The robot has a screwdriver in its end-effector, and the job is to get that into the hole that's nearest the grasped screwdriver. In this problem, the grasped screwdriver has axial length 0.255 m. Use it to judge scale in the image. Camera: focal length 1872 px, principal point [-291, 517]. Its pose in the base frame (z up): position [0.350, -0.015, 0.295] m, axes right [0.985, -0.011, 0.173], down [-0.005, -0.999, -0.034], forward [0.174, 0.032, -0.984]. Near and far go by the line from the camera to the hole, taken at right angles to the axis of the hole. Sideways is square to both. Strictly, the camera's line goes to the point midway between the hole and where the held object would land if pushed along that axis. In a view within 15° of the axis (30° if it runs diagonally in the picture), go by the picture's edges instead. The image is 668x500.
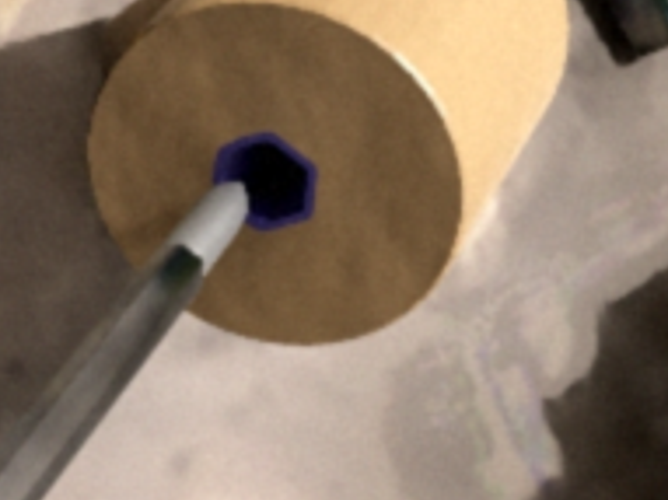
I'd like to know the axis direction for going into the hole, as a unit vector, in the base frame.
[0.64, 0.60, -0.48]
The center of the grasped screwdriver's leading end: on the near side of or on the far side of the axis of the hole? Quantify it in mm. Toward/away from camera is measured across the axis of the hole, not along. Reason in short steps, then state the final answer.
Leading end at [239, 186], hole at [265, 182]
Gap along the axis ≈ 0.1 mm
Pushed straight in, it lands at [240, 186]
Its miss has a component of 17.6 px to the far side
Scale that way ≈ 6.8 px/mm
Offset = 17.6 / 6.8 = 2.6 mm
=> 2.6 mm to the far side
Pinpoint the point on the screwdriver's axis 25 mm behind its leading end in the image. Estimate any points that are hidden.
[161, 286]
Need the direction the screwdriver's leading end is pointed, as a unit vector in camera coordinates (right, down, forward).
[0.54, -0.58, 0.61]
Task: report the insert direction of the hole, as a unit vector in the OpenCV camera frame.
[0.55, -0.59, 0.60]
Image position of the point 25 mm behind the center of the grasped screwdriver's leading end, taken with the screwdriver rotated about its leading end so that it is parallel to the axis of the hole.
[160, 288]
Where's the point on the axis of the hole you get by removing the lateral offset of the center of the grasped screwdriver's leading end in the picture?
[265, 183]
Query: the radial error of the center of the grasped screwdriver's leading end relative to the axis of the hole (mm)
3.4
